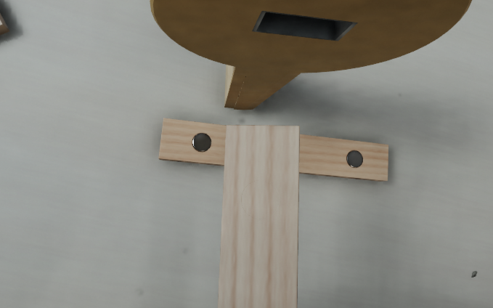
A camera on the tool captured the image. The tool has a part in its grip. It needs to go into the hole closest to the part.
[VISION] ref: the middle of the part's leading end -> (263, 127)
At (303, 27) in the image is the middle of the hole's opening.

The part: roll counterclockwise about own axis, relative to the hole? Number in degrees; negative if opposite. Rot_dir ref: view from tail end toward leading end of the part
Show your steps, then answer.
Across its leading end, its midline runs from (228, 127) to (299, 128)
Matched to the hole, that would run from (228, 124) to (298, 130)
So it's rolled about 18° counterclockwise
Answer: 18
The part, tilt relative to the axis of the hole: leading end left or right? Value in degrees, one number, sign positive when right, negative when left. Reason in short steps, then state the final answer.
Leading end at (263, 127)
30 mm back along its center line: (259, 254)
If it were straight, that would be at (261, 254)
The difference has a component of 1.6 px left
At about 4.3 px/mm, that's 1.6 / 4.3 = 0.4 mm
Its tail end leans asin(0.4 / 30) = 1° that way, so its leading end points right
Answer: 1
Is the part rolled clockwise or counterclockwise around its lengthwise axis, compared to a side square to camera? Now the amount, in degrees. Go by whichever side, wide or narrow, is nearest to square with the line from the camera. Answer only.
5° counterclockwise
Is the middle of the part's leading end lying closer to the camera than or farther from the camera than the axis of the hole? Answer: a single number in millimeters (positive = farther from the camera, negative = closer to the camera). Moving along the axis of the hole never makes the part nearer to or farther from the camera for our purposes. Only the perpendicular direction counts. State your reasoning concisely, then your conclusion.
Leading end at (263, 127), hole at (303, 27)
Gap along the axis ≈ 22.2 mm
Pushed straight in, it lands at (265, 41)
Its miss has a component of 13.8 px farther from the camera
Scale that way ≈ 1.72 px/mm
Offset = 13.8 / 1.72 = 8.0 mm
Answer: 8.0
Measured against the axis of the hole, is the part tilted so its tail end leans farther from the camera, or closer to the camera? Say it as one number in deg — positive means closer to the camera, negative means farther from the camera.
1
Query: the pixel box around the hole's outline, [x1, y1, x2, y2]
[256, 12, 353, 40]
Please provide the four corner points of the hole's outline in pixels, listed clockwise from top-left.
(265, 12), (353, 23), (335, 40), (256, 31)
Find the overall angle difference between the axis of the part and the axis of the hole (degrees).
1
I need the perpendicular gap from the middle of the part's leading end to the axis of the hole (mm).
12.0
